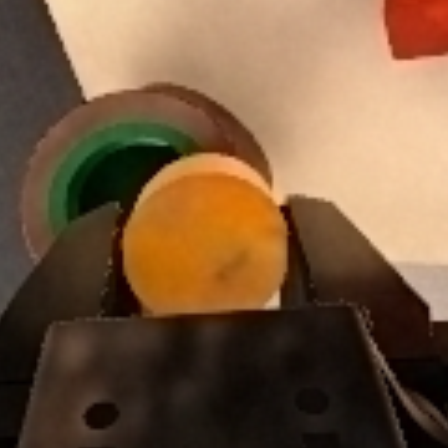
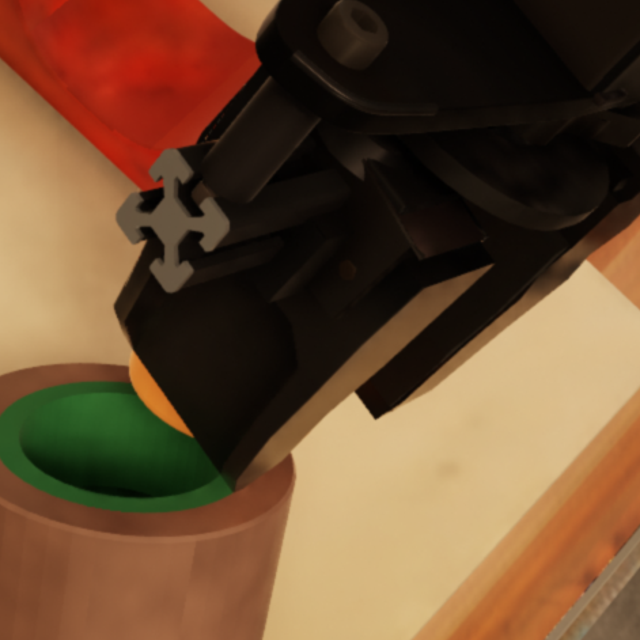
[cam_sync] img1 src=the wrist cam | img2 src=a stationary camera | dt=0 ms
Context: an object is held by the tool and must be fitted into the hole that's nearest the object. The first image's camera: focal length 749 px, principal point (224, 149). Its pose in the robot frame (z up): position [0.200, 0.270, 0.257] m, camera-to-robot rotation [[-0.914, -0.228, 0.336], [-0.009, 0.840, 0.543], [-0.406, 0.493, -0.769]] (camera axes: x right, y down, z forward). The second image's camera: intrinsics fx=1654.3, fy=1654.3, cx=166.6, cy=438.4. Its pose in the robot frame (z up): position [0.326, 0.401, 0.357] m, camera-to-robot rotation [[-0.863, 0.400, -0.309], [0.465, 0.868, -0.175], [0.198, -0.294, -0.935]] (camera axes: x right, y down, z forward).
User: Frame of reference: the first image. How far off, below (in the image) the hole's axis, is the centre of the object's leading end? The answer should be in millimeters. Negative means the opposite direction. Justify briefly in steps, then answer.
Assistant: Leading end at (205, 219), hole at (135, 202)
Gap along the axis ≈ 5.3 mm
Pushed straight in, it lands at (206, 218)
Its miss has a component of 15.9 px down in the image
Scale that way ≈ 4.99 px/mm
Offset = 15.9 / 4.99 = 3.2 mm
Answer: 3.2
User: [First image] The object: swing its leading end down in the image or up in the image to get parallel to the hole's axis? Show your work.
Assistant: Leading end at (205, 219)
20 mm back along its center line: (205, 245)
If it were straight, that would be at (203, 221)
The difference has a component of 23.8 px down in the image
At about 6.01 px/mm, that's 23.8 / 6.01 = 4.0 mm
Its rear end leans asin(4.0 / 20) = 12° that way, so its leading end points up in the image
Answer: down
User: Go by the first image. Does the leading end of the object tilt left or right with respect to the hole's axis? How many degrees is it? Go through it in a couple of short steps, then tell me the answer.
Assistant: Leading end at (205, 219)
20 mm back along its center line: (205, 245)
If it were straight, that would be at (203, 221)
The difference has a component of 2.5 px right
At about 5.98 px/mm, that's 2.5 / 5.98 = 0.4 mm
Its rear end leans asin(0.4 / 20) = 1° that way, so its leading end points left
Answer: left, 1°
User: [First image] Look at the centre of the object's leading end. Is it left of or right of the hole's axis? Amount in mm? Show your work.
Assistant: Leading end at (205, 219), hole at (135, 202)
Gap along the axis ≈ 5.3 mm
Pushed straight in, it lands at (206, 218)
Its miss has a component of 70.9 px right
Scale that way ≈ 4.98 px/mm
Offset = 70.9 / 4.98 = 14.2 mm
Answer: right, 14.2 mm
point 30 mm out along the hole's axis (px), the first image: (114, 202)
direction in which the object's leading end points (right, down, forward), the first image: [-0.03, -0.12, 0.99]
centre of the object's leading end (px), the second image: (220, 391)
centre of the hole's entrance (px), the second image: (122, 442)
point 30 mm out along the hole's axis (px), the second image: (153, 229)
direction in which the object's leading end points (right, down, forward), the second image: [-0.29, 0.77, 0.57]
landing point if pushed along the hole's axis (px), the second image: (214, 426)
